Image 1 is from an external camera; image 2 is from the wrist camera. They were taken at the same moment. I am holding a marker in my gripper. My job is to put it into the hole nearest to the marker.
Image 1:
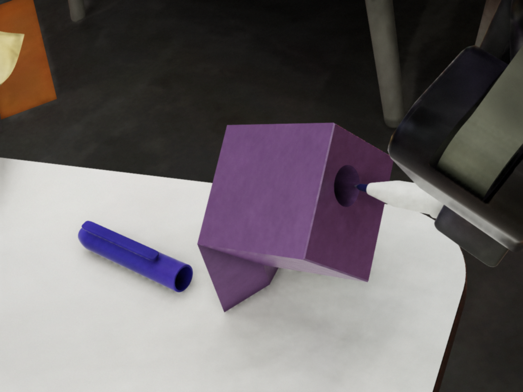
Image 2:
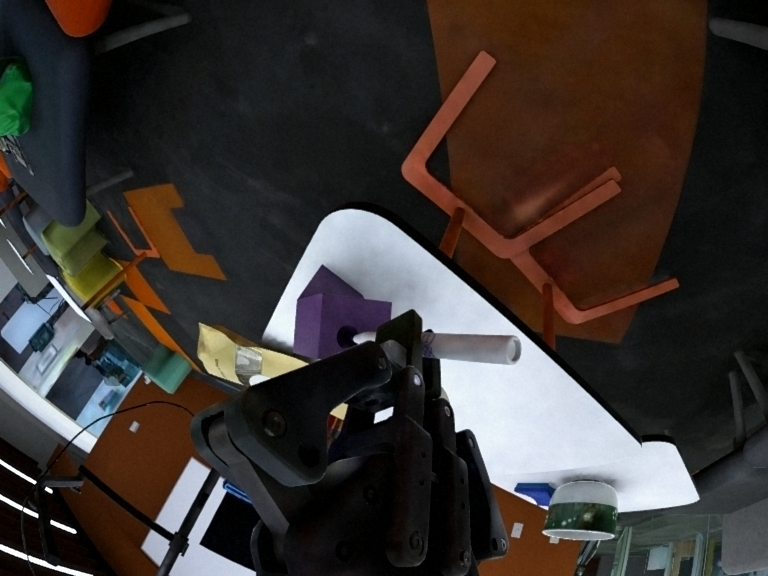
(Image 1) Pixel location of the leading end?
(353, 185)
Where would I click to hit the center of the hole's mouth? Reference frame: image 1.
(347, 185)
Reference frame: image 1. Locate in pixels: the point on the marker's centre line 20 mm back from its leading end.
(401, 194)
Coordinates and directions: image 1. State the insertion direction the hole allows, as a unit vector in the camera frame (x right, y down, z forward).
[-0.72, -0.05, 0.70]
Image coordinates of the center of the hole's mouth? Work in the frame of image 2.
(347, 337)
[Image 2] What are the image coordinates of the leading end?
(350, 338)
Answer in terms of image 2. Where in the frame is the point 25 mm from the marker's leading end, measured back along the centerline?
(374, 340)
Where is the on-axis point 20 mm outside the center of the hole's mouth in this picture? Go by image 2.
(363, 338)
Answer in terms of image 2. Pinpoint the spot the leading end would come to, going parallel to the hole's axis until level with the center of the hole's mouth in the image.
(347, 337)
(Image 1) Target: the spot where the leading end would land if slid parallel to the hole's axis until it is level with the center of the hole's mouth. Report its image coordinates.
(346, 185)
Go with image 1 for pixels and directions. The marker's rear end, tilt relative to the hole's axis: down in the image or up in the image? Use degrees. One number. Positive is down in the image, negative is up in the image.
5.7
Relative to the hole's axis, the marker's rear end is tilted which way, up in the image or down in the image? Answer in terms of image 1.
Down
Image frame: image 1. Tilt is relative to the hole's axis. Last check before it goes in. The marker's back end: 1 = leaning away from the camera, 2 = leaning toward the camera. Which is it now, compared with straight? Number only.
2
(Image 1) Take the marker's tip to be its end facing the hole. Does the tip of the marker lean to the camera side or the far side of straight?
It leans to the far side, by 2.4°.
